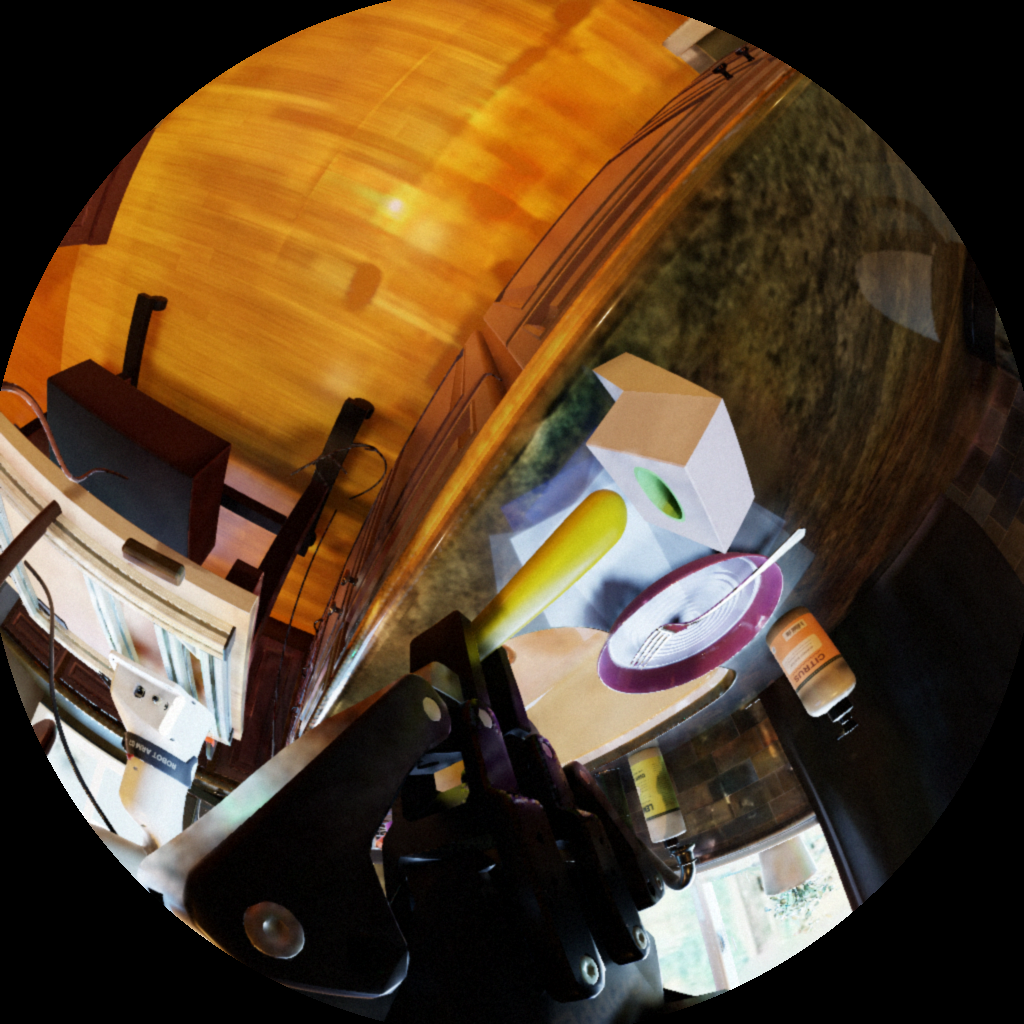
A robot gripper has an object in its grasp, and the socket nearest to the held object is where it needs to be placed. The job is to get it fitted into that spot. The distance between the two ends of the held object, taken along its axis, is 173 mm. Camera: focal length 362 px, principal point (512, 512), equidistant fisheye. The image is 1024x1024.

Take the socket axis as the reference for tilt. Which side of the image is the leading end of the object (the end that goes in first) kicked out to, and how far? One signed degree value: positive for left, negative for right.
-9°

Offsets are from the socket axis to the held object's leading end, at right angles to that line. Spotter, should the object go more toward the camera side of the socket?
No

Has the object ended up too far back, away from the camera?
No

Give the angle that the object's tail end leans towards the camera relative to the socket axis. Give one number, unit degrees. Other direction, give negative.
5

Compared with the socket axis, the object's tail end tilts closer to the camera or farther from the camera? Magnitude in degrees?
5° closer
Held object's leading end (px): (622, 500)
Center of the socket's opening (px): (660, 496)
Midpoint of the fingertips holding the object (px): (458, 644)
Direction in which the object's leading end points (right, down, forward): [0.72, -0.68, 0.13]
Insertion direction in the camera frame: [0.60, -0.80, 0.09]
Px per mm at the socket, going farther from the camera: 1.0

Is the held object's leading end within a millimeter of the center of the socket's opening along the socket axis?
No
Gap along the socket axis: 10 mm
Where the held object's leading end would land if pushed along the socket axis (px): (637, 477)
